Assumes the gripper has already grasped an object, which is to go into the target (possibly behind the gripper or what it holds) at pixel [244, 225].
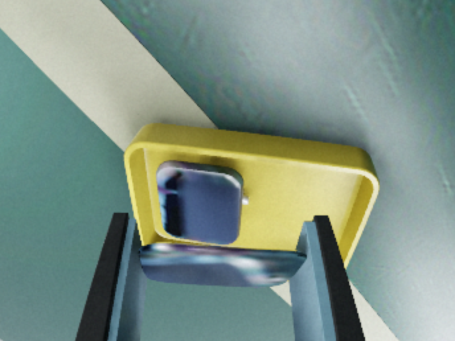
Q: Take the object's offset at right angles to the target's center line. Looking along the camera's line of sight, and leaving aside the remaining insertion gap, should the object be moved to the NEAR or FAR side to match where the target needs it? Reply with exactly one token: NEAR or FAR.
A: FAR
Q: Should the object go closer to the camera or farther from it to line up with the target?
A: Farther
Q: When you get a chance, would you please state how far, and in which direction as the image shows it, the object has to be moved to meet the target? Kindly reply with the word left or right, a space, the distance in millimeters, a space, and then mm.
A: right 5.8 mm
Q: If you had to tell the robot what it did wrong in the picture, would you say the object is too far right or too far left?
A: I'd say it's too far left.
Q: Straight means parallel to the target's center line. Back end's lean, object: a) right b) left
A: a
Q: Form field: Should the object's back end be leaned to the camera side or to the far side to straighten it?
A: The back end should be leaned 19.1° to the camera side.
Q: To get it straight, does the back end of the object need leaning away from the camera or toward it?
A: Toward the camera
